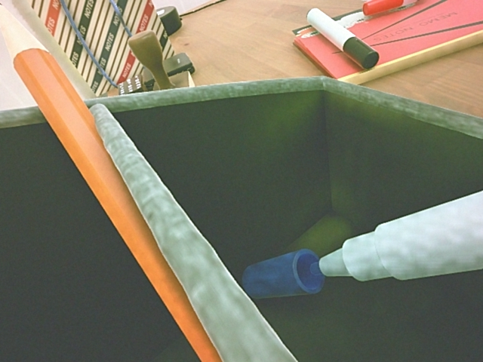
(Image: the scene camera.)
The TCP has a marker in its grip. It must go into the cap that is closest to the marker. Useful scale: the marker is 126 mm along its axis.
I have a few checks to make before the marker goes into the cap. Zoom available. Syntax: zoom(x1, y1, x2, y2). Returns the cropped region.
zoom(270, 220, 390, 340)
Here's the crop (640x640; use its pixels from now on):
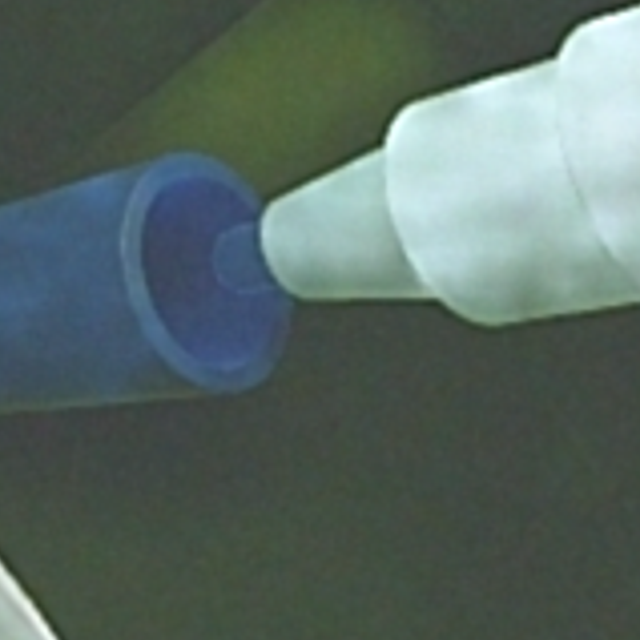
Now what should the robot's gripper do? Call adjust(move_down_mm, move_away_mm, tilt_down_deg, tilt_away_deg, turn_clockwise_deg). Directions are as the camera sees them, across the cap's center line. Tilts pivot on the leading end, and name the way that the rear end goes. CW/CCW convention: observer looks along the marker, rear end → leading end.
adjust(0.1, 0.4, 1, 0, 0)
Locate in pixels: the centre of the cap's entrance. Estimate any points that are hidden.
[210, 268]
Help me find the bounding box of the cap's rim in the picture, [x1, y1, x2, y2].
[140, 175, 277, 368]
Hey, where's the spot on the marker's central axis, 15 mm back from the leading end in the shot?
[417, 219]
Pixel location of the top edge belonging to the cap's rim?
[186, 173]
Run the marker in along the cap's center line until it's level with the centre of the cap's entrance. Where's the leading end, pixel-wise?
[206, 267]
